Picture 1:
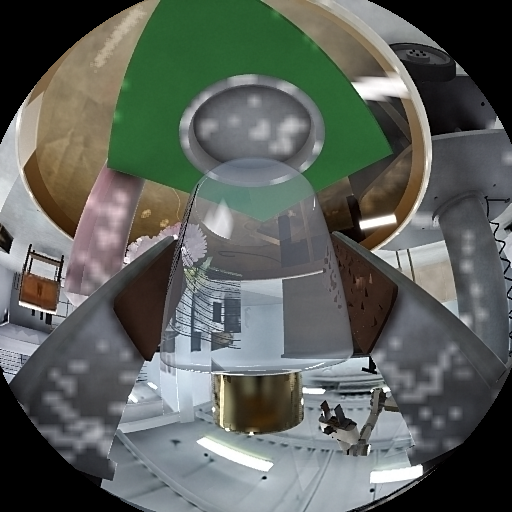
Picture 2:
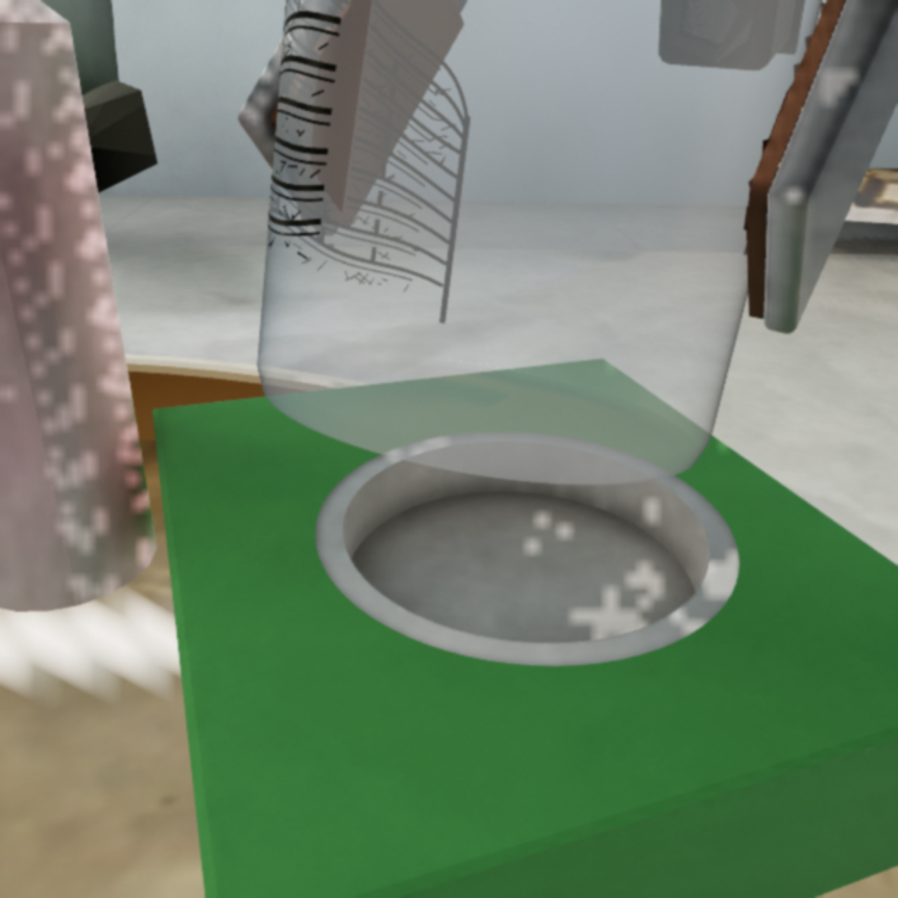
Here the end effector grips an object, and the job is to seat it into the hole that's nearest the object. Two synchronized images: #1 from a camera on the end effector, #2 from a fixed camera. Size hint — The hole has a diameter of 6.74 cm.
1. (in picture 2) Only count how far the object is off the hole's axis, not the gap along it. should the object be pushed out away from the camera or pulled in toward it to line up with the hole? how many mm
pushed out away from the camera, 18.8 mm
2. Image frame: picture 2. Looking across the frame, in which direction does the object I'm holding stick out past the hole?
To the left.
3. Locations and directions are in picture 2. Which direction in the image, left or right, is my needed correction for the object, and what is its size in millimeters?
Right, 8.5 mm
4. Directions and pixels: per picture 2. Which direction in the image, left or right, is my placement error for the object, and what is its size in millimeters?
Left, 8.5 mm
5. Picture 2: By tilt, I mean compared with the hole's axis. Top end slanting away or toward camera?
away
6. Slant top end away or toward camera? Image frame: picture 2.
toward
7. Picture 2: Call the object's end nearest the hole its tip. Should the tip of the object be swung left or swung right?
It should be swung right.
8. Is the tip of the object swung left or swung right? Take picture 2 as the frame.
It's swung left.
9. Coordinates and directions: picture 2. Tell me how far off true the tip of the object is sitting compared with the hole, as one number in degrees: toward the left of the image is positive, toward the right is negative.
6°
